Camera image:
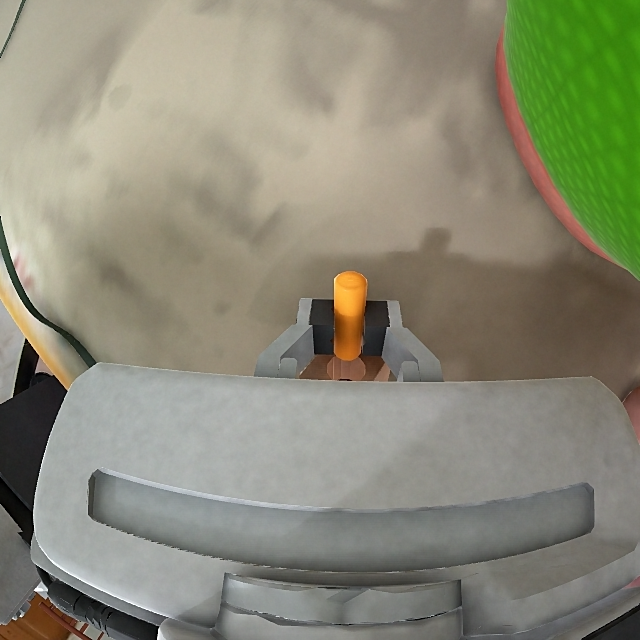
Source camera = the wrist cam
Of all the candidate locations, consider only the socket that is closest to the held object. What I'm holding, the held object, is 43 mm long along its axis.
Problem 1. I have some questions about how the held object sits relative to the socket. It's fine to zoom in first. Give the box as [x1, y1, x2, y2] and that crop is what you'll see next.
[250, 270, 410, 430]
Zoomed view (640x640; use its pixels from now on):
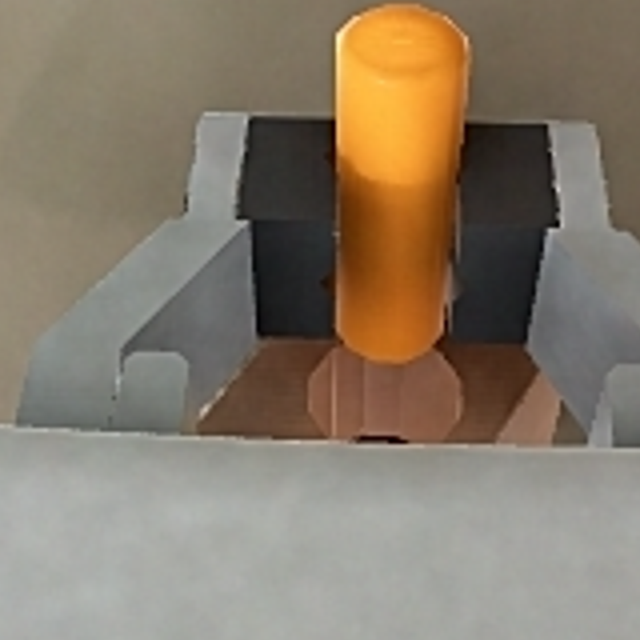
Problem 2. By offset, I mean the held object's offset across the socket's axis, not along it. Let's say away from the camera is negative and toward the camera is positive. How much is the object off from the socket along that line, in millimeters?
-8.6 mm
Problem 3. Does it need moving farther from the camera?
No.
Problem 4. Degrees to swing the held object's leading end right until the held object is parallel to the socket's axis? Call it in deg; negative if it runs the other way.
0
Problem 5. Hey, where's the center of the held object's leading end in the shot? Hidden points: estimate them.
(388, 325)
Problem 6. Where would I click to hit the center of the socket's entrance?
(385, 395)
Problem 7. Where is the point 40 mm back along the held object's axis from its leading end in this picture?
(402, 64)
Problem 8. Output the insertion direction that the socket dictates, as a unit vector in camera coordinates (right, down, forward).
[0.02, 0.70, 0.71]
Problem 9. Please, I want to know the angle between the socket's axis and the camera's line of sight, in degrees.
36 degrees
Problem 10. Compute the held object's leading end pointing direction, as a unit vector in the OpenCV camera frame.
[0.03, 0.69, 0.72]
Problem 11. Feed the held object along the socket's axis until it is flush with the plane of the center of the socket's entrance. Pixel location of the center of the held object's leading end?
(388, 337)
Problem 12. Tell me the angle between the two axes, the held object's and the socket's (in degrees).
1 degree
